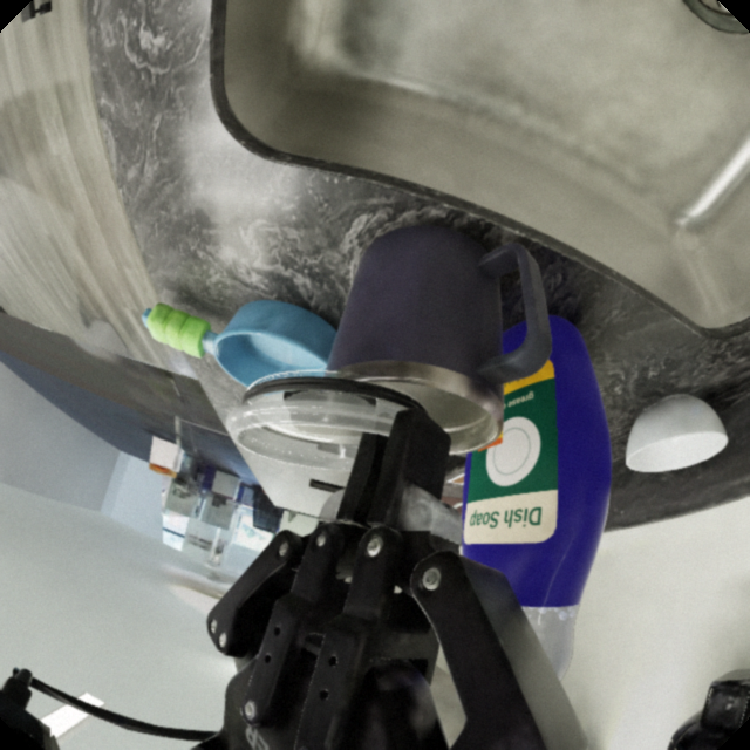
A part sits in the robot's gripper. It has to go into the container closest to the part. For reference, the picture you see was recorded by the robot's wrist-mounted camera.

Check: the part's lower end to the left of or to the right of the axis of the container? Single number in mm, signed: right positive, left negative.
-33.7

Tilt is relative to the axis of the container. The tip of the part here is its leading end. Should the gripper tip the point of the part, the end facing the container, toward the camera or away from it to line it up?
Away from it

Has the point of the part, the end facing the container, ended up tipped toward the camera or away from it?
Toward the camera

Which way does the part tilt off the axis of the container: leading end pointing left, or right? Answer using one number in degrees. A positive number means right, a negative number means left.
-8

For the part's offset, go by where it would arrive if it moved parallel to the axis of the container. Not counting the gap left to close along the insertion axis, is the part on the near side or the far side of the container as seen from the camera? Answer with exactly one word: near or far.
near

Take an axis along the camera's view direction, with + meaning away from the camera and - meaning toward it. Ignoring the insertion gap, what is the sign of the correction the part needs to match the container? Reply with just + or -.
+

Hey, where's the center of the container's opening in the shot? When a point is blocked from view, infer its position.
(408, 426)

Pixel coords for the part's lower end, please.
(335, 410)

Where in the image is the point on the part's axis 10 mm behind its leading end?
(333, 432)

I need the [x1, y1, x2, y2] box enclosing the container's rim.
[322, 382, 496, 454]

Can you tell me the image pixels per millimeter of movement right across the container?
2.1

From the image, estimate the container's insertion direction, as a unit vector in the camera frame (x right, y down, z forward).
[0.18, -0.86, 0.49]

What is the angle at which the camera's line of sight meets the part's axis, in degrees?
71

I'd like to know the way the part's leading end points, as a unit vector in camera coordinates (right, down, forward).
[0.05, -0.90, 0.43]

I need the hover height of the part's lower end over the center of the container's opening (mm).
5.9

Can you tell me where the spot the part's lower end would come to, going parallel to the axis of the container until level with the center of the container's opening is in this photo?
(338, 397)

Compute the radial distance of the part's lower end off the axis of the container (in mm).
37.5
